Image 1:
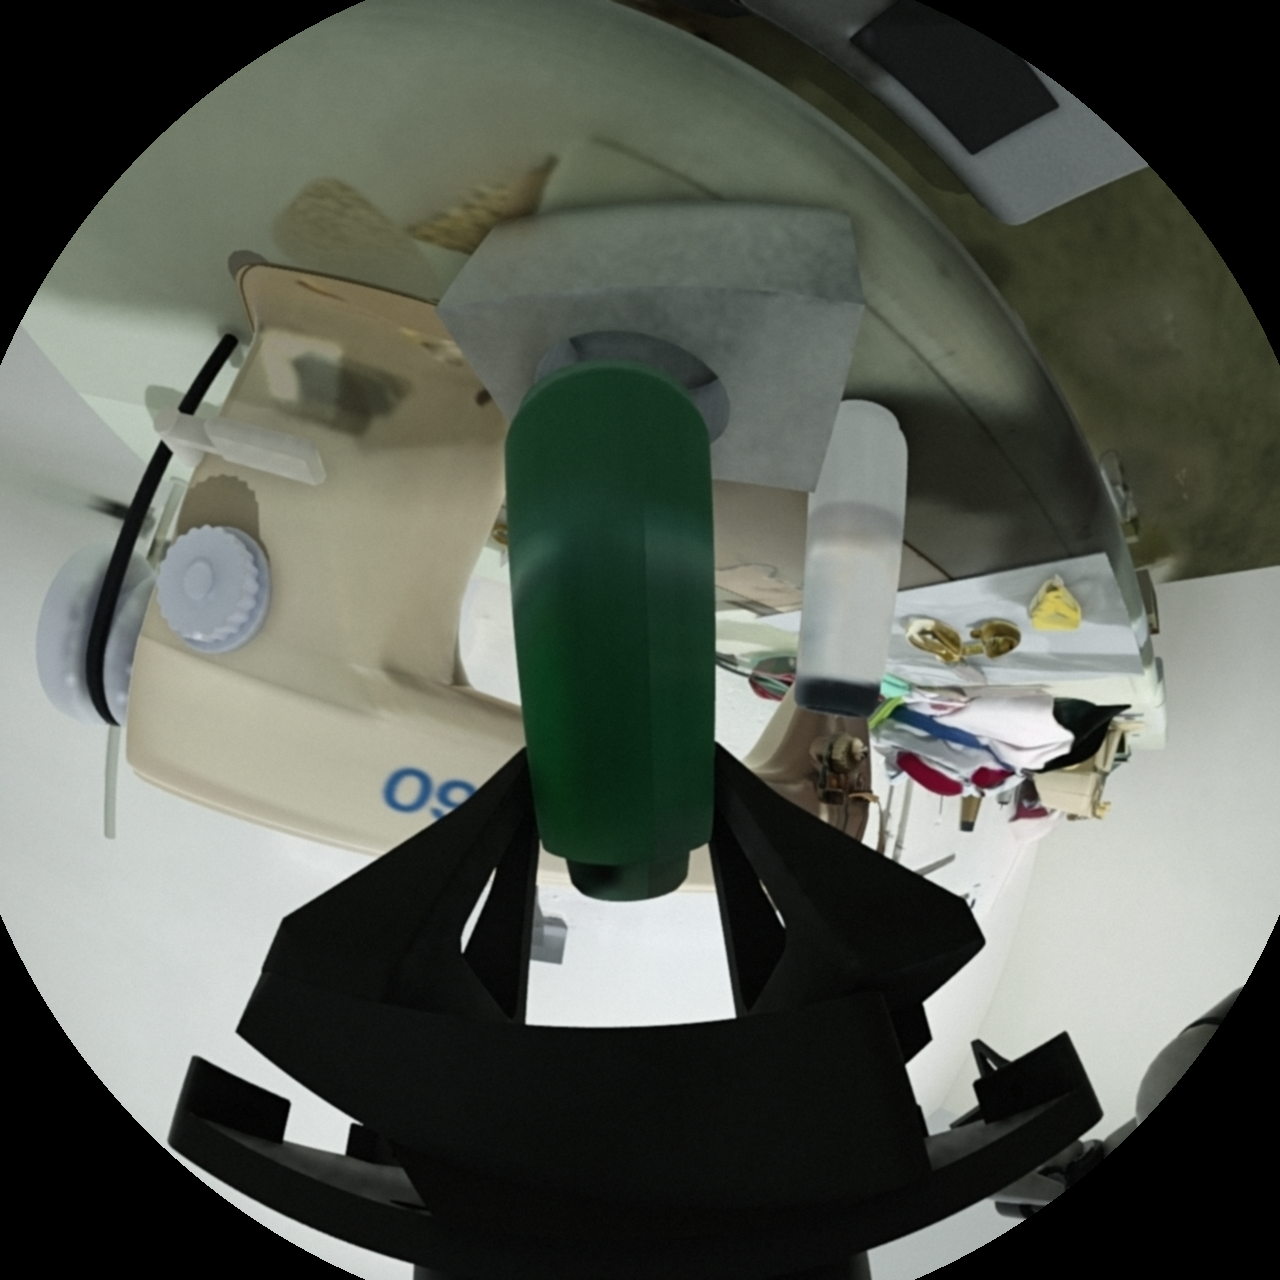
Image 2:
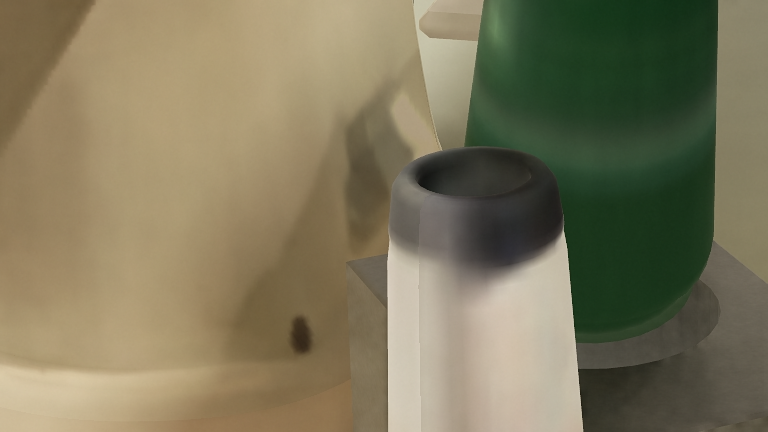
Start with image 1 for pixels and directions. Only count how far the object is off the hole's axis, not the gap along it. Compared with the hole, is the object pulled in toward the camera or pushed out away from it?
Pushed out

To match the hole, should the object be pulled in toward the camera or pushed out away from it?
Pulled in

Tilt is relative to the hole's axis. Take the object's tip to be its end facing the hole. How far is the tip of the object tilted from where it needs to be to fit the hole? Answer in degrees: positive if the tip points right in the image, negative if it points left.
-14.6°

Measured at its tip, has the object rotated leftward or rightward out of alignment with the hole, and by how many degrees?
Leftward, 14.6°

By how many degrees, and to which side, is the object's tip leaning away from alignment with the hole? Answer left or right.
14.6 degrees, left

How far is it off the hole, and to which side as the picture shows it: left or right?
5.3 mm to the left

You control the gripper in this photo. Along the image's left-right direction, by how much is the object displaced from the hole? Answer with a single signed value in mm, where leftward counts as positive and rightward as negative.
+5.3 mm

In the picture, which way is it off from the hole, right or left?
left
